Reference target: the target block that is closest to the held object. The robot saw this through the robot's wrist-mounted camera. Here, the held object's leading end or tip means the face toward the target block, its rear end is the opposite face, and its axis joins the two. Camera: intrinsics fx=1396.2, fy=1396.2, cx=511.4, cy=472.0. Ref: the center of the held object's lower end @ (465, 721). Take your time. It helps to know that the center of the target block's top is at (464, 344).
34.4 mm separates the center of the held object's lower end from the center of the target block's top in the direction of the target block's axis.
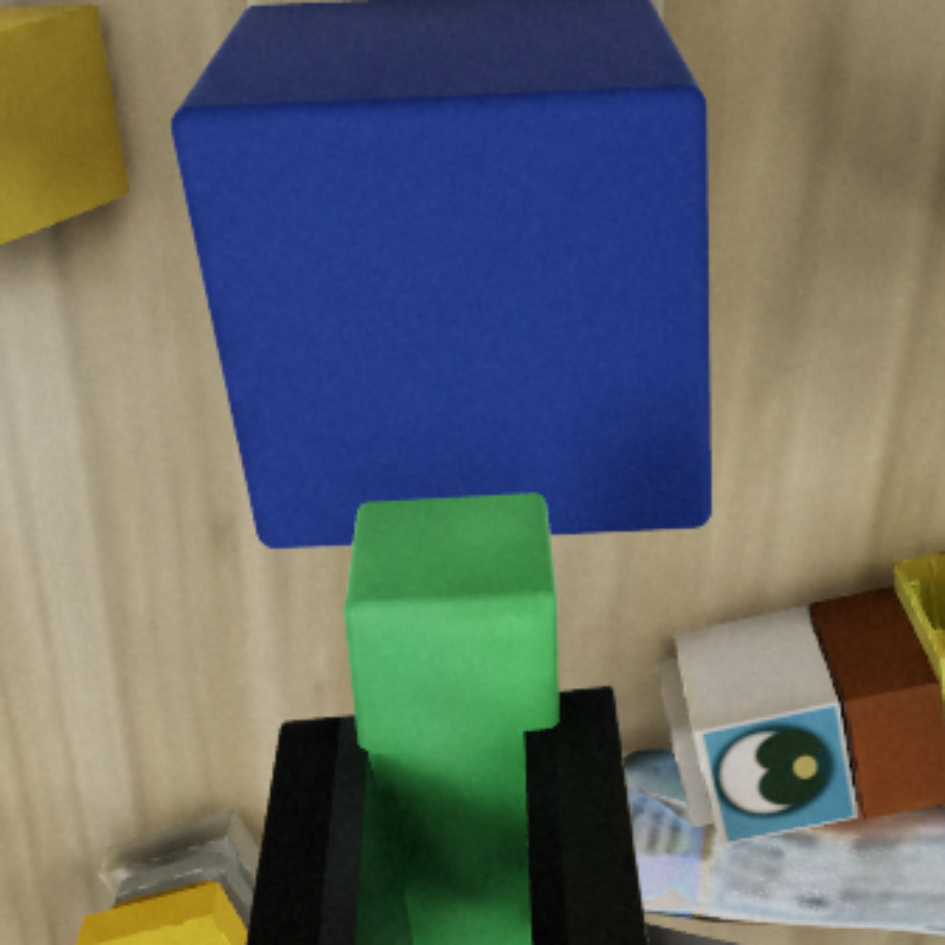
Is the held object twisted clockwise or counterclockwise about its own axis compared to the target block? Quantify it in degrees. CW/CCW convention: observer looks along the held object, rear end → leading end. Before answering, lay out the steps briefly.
Across its leading end, its midline runs from (378, 726) to (551, 717)
Matched to the target block, that would run from (378, 729) to (551, 714)
So it's rolled about 3° clockwise
So: clockwise, 3°
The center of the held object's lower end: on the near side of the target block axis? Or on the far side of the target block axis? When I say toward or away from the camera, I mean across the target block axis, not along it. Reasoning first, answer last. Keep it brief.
Leading end at (465, 721), target block at (464, 344)
Gap along the axis ≈ 34.4 mm
Pushed straight on, it lands at (461, 519)
Its miss has a component of 174.4 px to the far side
Scale that way ≈ 8.06 px/mm
Offset = 174.4 / 8.06 = 21.6 mm
So: far side
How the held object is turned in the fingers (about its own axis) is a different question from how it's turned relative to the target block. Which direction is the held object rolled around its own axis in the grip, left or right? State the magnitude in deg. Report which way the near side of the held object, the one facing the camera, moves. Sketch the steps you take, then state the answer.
Across its leading end, its midline runs from (378, 726) to (551, 717)
Square in the fingers, that would run from (379, 731) to (551, 711)
So it's rolled about 5° right
So: right, 5°
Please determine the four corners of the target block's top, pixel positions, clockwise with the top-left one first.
(164, 119), (707, 67), (713, 532), (262, 574)
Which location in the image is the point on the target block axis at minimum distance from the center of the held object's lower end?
(468, 521)
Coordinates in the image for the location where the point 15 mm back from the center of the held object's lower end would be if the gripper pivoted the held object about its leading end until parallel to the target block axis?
(467, 843)
